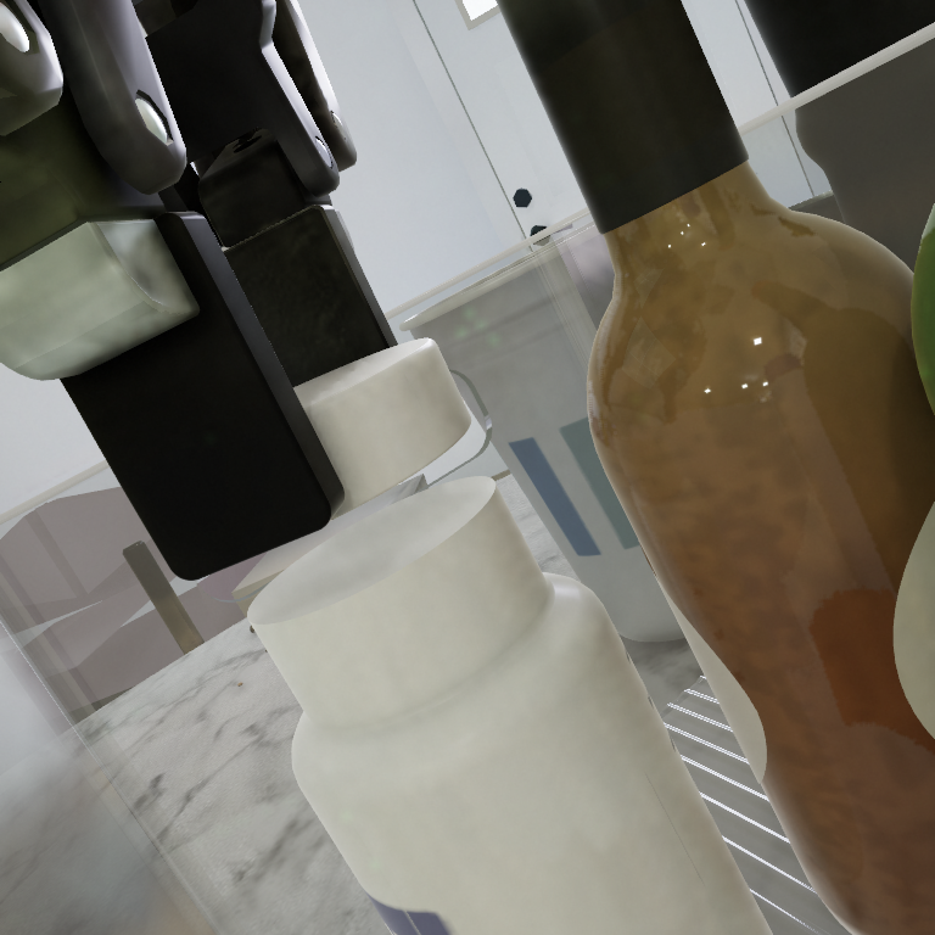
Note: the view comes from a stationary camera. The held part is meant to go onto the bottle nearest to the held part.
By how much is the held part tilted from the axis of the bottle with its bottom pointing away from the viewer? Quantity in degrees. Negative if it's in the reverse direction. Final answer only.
2

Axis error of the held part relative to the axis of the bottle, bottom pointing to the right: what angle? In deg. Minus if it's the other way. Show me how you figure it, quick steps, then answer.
Bottom at (326, 486)
10 mm back along its center line: (296, 425)
If it were straight, that would be at (292, 426)
The difference has a component of 4.0 px to the right
At about 7.05 px/mm, that's 4.0 / 7.05 = 0.6 mm
Its top leans asin(0.6 / 10) = 3° that way, so its bottom points to the left
Answer: -3

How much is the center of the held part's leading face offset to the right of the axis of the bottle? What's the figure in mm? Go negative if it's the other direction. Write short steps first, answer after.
Bottom at (326, 486), bottle at (371, 543)
Gap along the axis ≈ 10.3 mm
Pushed straight on, it lands at (360, 546)
Its miss has a component of 11.6 px to the left
Scale that way ≈ 6.86 px/mm
Offset = 11.6 / 6.86 = 1.7 mm
Answer: -1.7
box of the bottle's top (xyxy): [248, 474, 494, 623]
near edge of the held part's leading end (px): (341, 517)
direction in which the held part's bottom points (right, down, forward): [0.40, 0.89, 0.22]
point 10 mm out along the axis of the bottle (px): (338, 484)
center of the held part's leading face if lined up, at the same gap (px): (337, 482)
